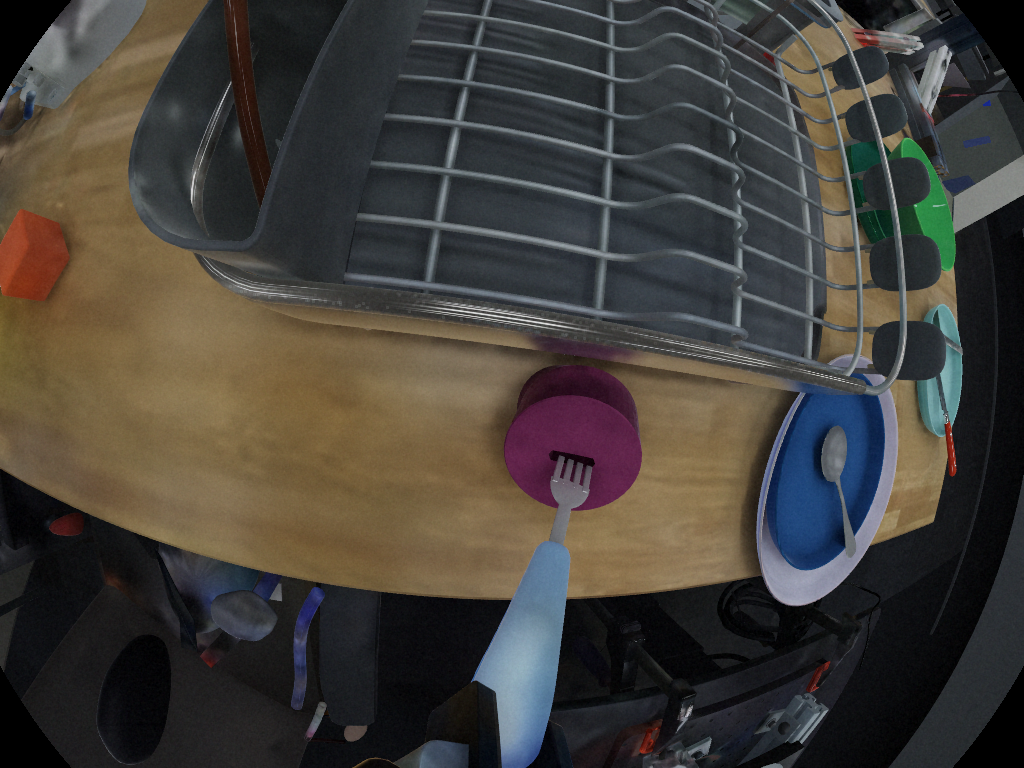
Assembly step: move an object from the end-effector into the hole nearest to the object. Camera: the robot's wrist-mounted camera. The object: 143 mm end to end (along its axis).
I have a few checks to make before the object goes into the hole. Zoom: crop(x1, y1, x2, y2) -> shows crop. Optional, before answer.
crop(500, 410, 630, 540)
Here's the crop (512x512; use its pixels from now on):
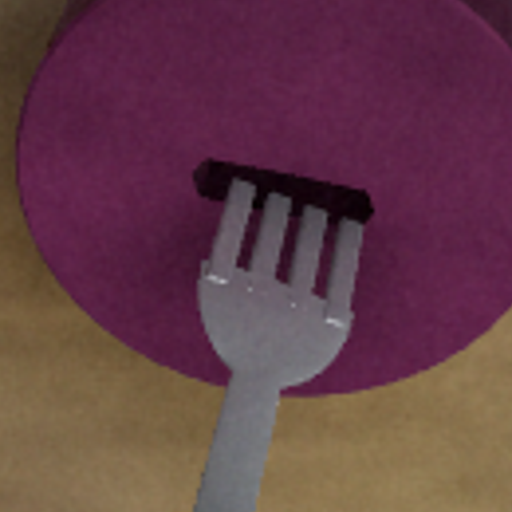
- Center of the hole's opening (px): x=282, y=193
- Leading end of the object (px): x=297, y=203

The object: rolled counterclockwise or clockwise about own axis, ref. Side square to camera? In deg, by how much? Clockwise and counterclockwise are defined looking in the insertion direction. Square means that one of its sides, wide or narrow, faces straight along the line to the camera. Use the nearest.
Clockwise, 10 degrees
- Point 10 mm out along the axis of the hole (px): x=275, y=240
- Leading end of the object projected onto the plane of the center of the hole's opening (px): x=298, y=199
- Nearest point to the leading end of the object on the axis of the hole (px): x=282, y=197
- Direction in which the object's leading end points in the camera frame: [0.26, -0.44, 0.86]
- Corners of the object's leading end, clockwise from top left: x=234, y=174, x=365, y=221, x=360, y=231, x=230, y=184

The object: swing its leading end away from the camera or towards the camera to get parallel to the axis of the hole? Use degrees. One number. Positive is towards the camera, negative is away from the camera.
-3

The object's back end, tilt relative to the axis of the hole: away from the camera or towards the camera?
Away
